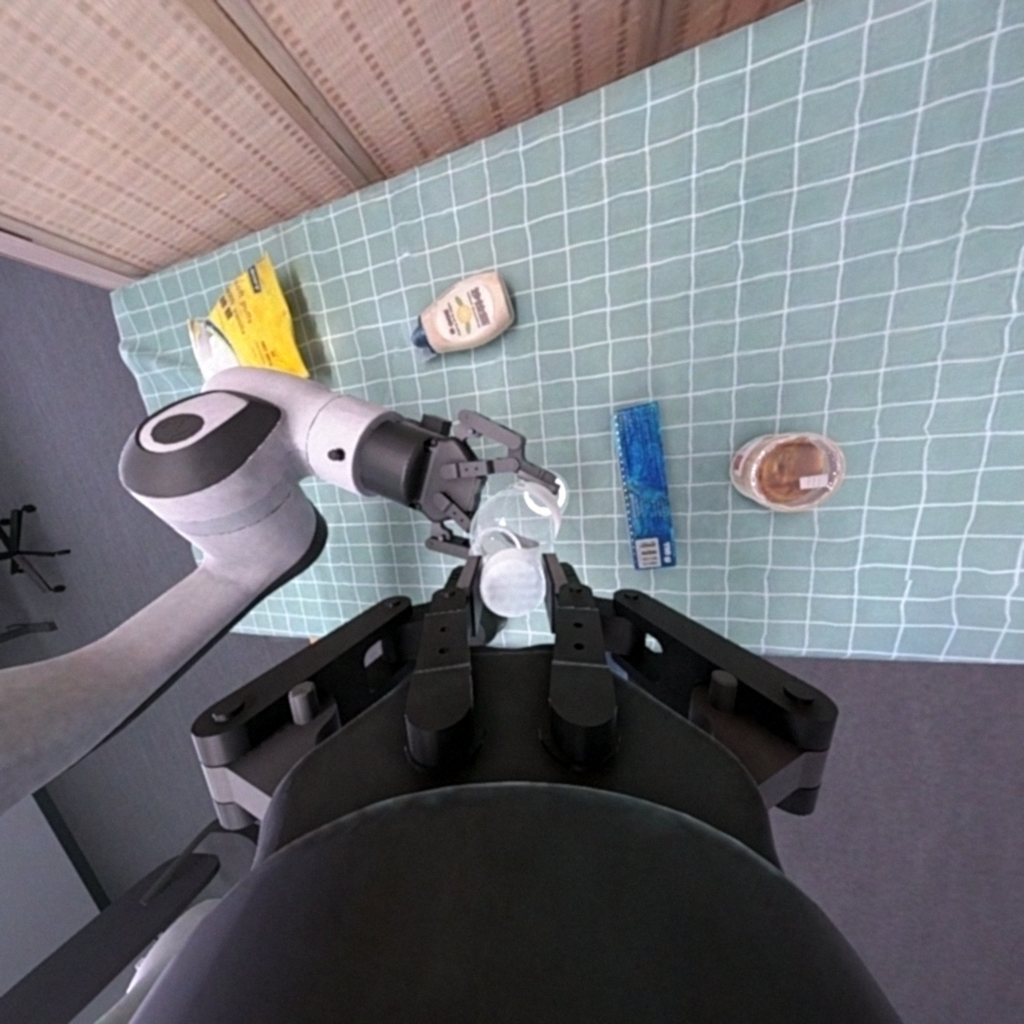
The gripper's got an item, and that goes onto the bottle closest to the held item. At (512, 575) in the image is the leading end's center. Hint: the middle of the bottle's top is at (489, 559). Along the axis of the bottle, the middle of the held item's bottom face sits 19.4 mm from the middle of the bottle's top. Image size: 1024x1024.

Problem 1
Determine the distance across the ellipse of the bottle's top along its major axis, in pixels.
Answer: 46 px

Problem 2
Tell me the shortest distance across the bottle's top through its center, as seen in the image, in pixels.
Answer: 41 px

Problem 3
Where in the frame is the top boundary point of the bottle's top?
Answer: (489, 537)

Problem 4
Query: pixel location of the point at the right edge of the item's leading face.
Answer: (543, 574)

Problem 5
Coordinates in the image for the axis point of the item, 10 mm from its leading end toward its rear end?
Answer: (512, 586)

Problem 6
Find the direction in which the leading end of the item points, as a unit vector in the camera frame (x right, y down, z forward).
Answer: [-0.01, -0.30, 0.95]

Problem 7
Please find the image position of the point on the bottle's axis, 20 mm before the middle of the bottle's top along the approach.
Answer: (477, 574)

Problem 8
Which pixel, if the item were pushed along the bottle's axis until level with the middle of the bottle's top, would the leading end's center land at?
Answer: (521, 560)

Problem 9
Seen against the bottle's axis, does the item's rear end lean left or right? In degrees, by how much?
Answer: Right, 15°

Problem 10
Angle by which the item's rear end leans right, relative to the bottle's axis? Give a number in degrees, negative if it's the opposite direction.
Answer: 15

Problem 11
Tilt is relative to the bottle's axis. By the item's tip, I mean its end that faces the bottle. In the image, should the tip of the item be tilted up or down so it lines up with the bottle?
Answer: down

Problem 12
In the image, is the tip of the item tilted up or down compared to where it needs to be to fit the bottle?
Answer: up
